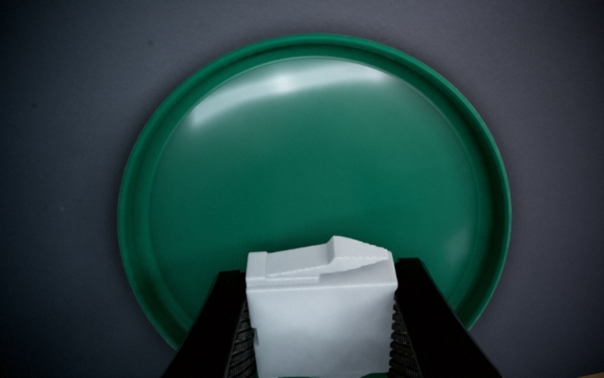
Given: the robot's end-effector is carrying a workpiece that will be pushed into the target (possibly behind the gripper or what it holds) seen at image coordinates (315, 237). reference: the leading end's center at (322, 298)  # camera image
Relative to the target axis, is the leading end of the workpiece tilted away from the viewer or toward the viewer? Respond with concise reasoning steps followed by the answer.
Leading end at (322, 298)
10 mm back along its center line: (324, 336)
If it were straight, that would be at (325, 325)
The difference has a component of 11.9 px away from the viewer
At about 4.96 px/mm, that's 11.9 / 4.96 = 2.4 mm
Its back end leans asin(2.4 / 10) = 14° that way, so its leading end points toward the viewer
Answer: toward

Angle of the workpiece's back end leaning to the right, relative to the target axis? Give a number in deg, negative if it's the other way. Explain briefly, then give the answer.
Leading end at (322, 298)
10 mm back along its center line: (324, 336)
If it were straight, that would be at (325, 325)
The difference has a component of 1.6 px to the left
At about 5.63 px/mm, that's 1.6 / 5.63 = 0.3 mm
Its back end leans asin(0.3 / 10) = 2° that way, so its leading end points to the right
Answer: -2

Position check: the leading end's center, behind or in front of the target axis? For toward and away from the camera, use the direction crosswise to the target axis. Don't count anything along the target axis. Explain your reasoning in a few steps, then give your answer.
Leading end at (322, 298), target at (315, 237)
Gap along the axis ≈ 20.5 mm
Pushed straight in, it lands at (318, 254)
Its miss has a component of 17.9 px away from the viewer
Scale that way ≈ 4.15 px/mm
Offset = 17.9 / 4.15 = 4.3 mm
Answer: behind

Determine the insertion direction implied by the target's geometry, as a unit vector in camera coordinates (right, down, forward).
[-0.01, -0.31, 0.95]

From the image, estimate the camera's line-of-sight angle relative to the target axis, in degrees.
23°

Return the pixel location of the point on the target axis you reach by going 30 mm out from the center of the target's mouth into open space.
(321, 302)

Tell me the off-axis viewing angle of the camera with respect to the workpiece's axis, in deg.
42°

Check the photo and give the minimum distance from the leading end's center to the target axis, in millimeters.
4.3 mm
